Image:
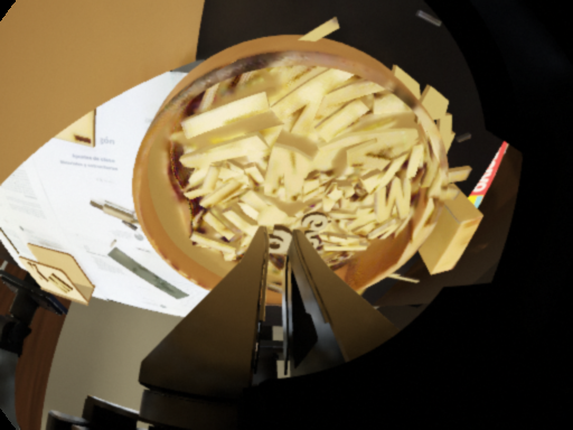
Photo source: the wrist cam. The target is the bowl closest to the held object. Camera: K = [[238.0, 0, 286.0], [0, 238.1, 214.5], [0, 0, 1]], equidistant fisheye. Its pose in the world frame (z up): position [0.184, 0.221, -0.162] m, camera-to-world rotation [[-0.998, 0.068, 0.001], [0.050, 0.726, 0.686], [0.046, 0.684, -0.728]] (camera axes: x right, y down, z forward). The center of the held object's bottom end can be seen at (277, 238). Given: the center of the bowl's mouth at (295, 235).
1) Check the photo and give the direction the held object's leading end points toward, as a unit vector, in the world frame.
[-0.02, 0.00, -1.00]
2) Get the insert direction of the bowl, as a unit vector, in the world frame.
[0.00, 0.00, -1.00]
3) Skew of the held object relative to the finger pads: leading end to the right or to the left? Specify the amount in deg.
Hard to tell from this view: probably between 33° left and 9° right. A closer look or another angle would help.
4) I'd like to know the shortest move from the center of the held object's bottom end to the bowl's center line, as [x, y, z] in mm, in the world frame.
[-8.3, -0.1, 0.0]
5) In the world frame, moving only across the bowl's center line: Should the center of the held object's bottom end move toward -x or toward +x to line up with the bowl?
-x
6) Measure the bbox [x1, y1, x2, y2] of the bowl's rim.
[139, 68, 441, 303]
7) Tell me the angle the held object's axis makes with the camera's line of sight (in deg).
49
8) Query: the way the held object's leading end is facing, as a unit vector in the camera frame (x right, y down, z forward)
[-0.02, -0.69, 0.72]
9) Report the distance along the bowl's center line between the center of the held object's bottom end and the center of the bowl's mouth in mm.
1.0 mm
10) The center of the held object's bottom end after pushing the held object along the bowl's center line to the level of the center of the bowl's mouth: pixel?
(277, 236)
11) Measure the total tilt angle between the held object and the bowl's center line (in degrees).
1
